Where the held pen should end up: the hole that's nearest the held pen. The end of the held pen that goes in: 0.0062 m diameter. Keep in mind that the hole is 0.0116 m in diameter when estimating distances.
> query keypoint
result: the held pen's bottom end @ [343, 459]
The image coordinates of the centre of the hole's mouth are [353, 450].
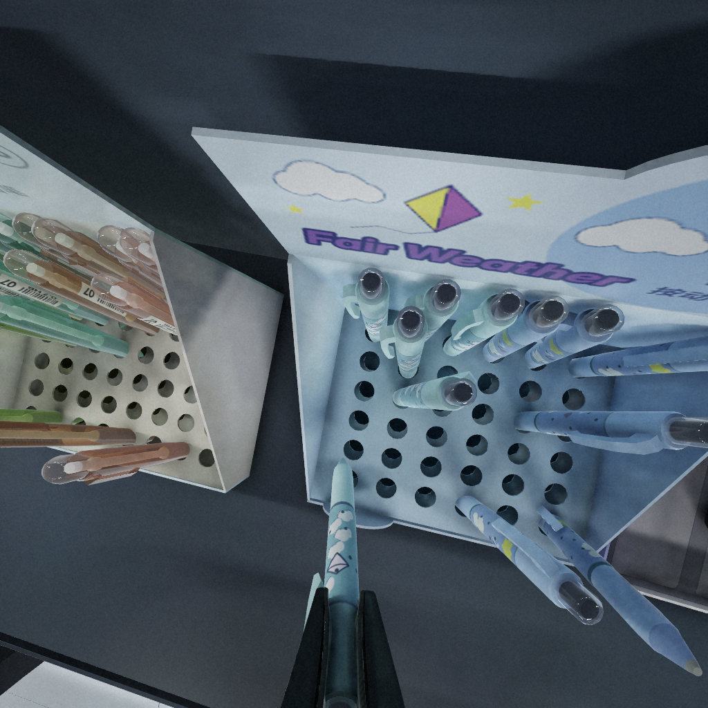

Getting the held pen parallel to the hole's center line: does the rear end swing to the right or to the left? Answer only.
Left
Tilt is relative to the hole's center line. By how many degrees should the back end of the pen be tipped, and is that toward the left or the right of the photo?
10°, toward the left.
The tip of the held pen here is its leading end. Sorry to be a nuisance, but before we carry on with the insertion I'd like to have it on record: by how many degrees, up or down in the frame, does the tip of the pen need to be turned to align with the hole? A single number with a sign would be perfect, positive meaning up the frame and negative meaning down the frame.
-12°
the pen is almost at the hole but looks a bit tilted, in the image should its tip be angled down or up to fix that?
its tip should be angled down.
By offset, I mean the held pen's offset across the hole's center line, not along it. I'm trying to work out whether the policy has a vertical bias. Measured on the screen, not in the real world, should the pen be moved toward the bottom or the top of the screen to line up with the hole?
Top
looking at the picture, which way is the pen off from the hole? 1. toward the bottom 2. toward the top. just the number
1
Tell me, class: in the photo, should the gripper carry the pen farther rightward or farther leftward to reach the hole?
It should carry it farther rightward.
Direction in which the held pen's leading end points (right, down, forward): [-0.02, -0.19, 0.98]
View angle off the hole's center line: 15°
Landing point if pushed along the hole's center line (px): [346, 455]
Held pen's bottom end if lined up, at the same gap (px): [350, 454]
